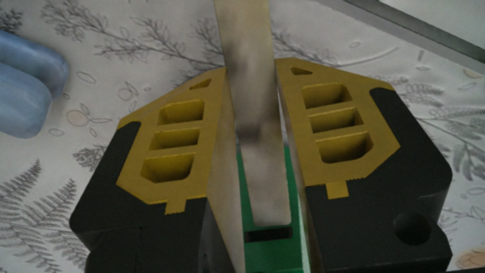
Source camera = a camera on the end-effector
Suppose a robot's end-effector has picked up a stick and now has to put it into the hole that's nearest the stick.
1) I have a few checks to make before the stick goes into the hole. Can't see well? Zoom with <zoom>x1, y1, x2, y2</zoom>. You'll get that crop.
<zoom>210, 143, 340, 273</zoom>
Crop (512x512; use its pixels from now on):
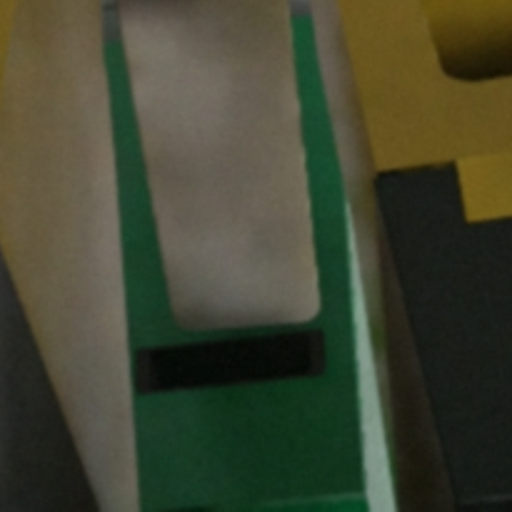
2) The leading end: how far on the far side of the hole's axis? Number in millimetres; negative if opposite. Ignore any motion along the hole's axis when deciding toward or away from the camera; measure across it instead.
1.9
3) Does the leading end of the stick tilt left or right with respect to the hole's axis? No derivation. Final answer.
Left
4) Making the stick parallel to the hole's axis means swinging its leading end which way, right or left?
Right
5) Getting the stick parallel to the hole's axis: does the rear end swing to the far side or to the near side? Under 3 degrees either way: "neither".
neither
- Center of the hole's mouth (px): [229, 362]
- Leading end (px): [247, 316]
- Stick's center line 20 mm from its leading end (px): [227, 175]
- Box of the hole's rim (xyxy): [148, 333, 311, 390]
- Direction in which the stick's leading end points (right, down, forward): [0.13, 0.73, 0.67]
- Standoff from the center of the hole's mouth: 3.6 mm
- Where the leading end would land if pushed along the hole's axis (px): [253, 339]
